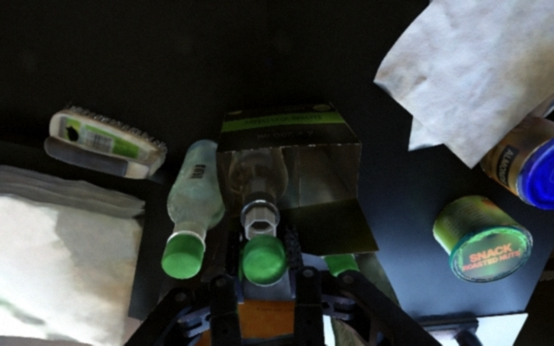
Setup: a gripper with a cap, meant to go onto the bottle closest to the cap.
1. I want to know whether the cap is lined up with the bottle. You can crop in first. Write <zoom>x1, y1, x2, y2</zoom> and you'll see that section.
<zoom>230, 190, 330, 290</zoom>
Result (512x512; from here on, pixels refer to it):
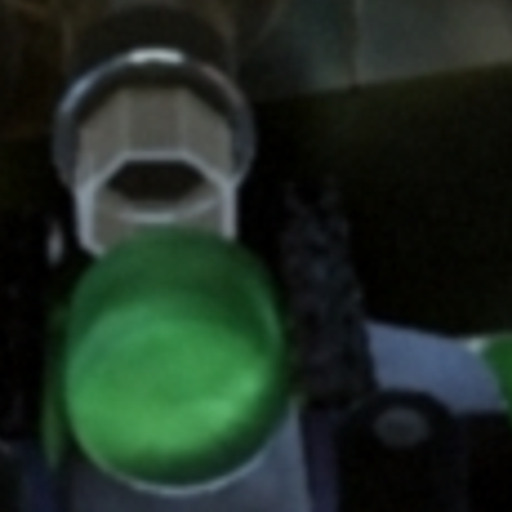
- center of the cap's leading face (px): (175, 319)
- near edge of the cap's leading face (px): (170, 225)
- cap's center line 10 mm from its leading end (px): (178, 368)
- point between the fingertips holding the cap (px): (171, 258)
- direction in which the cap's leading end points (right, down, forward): [-0.07, -0.32, 0.94]
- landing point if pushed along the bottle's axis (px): (173, 272)
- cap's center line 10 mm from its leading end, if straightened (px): (179, 379)
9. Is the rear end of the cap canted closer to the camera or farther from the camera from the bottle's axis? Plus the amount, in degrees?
9 deg closer
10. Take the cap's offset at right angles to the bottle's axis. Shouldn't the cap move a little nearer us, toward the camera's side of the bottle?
Yes
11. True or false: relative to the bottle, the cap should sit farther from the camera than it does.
False
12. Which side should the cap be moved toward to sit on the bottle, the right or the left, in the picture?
left
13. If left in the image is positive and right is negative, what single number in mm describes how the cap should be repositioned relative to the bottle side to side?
+2 mm
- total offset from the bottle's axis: 9 mm
